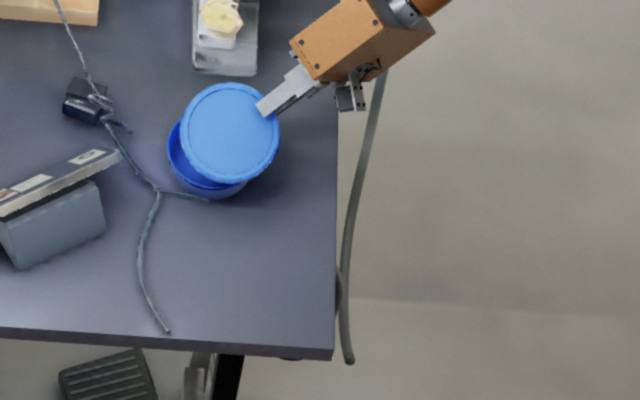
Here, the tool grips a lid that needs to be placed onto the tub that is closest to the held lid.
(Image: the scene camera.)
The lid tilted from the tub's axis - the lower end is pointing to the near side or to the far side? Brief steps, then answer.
If it were straight, the lid would be seen about 32° from end-on
It's seen about 21° from end-on
Its upper end leans 32 - 21 = 11° to the near side, so its lower end points to the far side
=> far side
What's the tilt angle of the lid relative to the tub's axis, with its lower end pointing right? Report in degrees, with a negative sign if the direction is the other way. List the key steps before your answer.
Lower end at [229, 134]
10 mm back along its center line: [230, 130]
If it were straight, that would be at [230, 128]
The difference has a component of 0.3 px right
At about 1.06 px/mm, that's 0.3 / 1.06 = 0.3 mm
Its upper end leans asin(0.3 / 10) = 2° that way, so its lower end points left
=> -2
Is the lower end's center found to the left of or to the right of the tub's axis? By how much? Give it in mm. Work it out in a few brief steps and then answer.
Lower end at [229, 134], tub at [213, 147]
Gap along the axis ≈ 23.0 mm
Pushed straight on, it lands at [227, 146]
Its miss has a component of 14.3 px right
Scale that way ≈ 1.05 px/mm
Offset = 14.3 / 1.05 = 13.6 mm
=> 13.6 mm right
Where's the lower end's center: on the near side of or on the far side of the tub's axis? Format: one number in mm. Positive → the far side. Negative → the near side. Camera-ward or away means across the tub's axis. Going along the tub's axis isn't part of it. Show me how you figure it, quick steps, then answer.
Lower end at [229, 134], tub at [213, 147]
Gap along the axis ≈ 23.0 mm
Pushed straight on, it lands at [227, 146]
Its miss has a component of 2.9 px to the far side
Scale that way ≈ 0.9 px/mm
Offset = 2.9 / 0.9 = 3.2 mm
=> +3.2
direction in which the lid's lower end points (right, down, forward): [-0.12, 0.32, 0.94]
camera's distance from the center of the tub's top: 229.8 cm
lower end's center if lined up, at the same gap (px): [215, 134]
